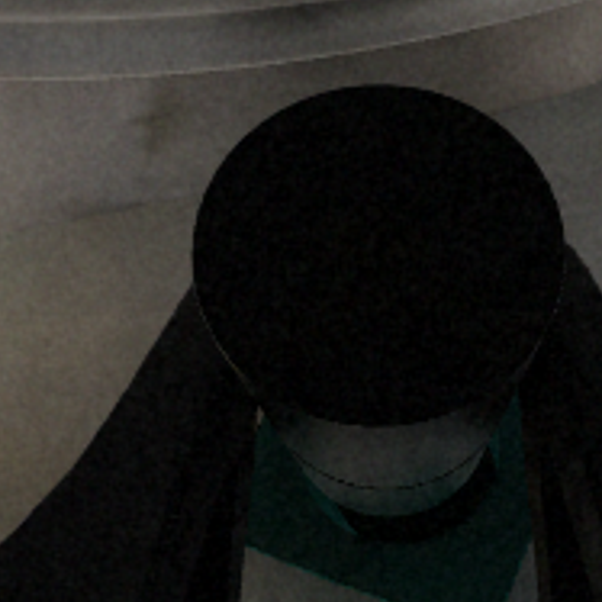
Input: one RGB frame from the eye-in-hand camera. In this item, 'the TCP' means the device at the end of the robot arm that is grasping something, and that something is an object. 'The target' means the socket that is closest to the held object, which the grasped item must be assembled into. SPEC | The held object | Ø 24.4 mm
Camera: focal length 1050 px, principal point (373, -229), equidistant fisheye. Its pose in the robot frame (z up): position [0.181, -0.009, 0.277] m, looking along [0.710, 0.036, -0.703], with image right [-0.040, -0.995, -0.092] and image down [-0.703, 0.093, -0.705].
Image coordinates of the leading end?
(389, 426)

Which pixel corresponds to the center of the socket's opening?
(399, 450)

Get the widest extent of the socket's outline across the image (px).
198 px

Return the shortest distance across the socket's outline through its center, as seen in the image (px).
182 px

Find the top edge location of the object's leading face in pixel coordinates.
(388, 338)

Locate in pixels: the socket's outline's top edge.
(398, 360)

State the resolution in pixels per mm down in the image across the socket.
7.3

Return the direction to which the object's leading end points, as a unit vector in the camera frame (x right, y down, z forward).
[0.02, 0.71, 0.70]

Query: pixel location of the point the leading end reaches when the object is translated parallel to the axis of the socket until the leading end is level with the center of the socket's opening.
(389, 427)

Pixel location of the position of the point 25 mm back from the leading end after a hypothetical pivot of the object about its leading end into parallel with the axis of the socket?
(370, 390)

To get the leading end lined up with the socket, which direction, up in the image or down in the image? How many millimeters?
Down, 3.2 mm

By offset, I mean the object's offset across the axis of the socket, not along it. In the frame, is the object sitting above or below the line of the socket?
Above

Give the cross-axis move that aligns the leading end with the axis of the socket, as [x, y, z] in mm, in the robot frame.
[-3.2, -1.0, 0.0]

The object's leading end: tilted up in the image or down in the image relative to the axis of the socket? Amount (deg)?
0 degrees

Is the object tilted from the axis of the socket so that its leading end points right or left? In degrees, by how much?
Left, 4 degrees

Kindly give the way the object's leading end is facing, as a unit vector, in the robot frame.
[0.00, 0.07, -1.00]

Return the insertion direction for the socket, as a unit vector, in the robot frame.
[0.00, 0.00, -1.00]
